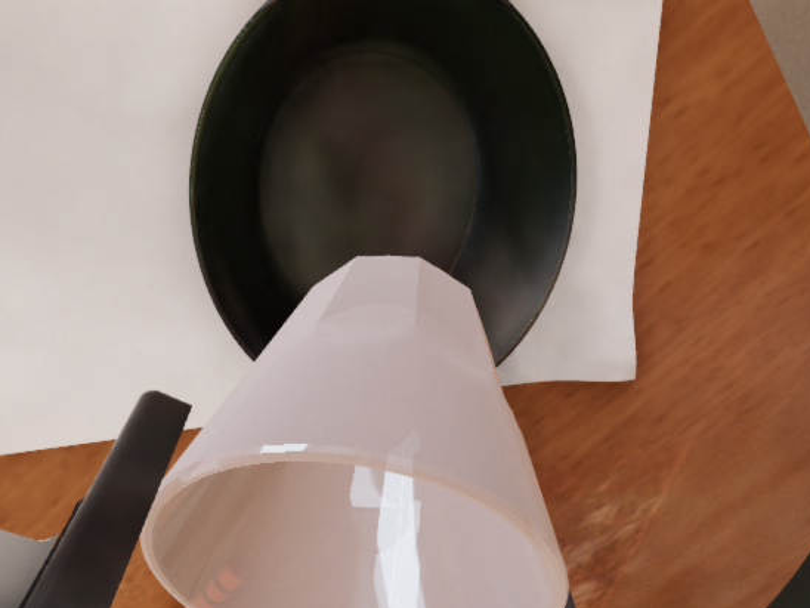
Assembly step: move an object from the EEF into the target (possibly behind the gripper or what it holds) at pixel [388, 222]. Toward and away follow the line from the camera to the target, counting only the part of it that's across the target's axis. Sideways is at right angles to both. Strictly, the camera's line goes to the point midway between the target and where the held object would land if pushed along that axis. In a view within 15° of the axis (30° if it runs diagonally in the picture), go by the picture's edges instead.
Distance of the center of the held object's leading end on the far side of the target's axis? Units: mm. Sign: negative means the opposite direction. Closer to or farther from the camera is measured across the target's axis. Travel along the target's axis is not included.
14

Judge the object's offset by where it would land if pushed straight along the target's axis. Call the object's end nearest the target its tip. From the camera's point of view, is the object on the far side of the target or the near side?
The far side

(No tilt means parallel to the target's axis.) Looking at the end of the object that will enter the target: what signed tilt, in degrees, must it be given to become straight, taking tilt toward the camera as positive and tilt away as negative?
-10°

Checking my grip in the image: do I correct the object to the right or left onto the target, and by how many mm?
Right, 10 mm

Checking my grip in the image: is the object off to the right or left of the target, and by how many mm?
Left, 10 mm

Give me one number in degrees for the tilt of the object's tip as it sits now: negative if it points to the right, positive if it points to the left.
-22°

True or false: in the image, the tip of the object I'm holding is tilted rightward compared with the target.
True

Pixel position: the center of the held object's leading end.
(393, 328)

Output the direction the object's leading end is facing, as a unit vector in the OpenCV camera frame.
[0.14, -0.73, 0.67]

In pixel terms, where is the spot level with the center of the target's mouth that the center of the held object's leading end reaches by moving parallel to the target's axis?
(381, 302)

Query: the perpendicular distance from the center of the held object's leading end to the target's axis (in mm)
17
